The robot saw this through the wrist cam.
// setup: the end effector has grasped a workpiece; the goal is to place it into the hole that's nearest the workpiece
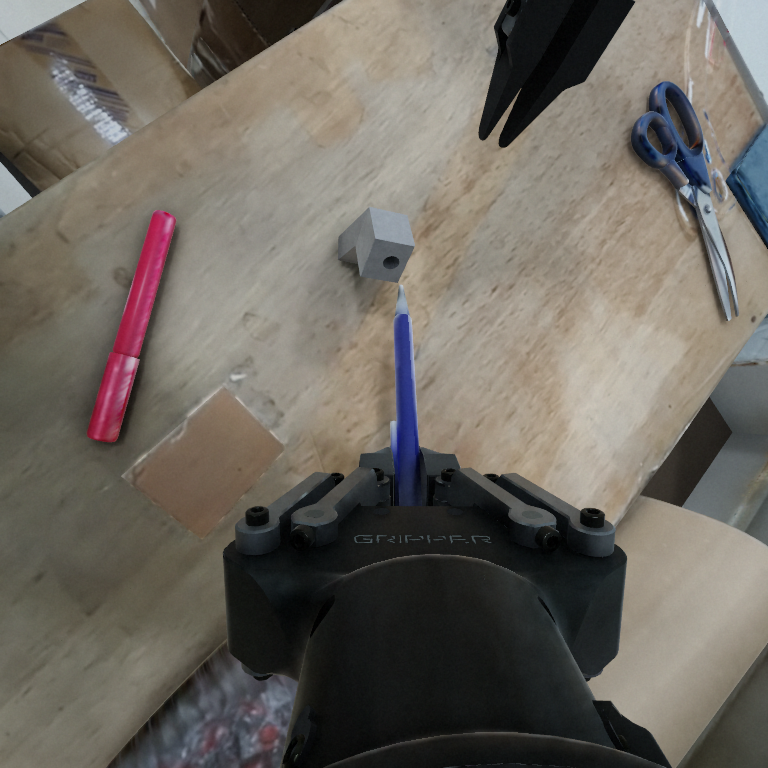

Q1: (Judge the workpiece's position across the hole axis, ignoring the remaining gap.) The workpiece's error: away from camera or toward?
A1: Toward the camera.
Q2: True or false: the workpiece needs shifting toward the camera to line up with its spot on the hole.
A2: False
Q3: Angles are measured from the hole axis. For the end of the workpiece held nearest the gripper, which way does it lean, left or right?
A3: left
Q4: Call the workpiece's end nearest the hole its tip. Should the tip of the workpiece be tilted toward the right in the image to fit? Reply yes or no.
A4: no
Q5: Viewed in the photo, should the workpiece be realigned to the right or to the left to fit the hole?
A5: Left
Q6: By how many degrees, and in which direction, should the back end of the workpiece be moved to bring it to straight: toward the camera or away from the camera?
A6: 2°, toward the camera
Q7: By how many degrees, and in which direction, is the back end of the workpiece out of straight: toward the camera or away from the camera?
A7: 2°, away from the camera
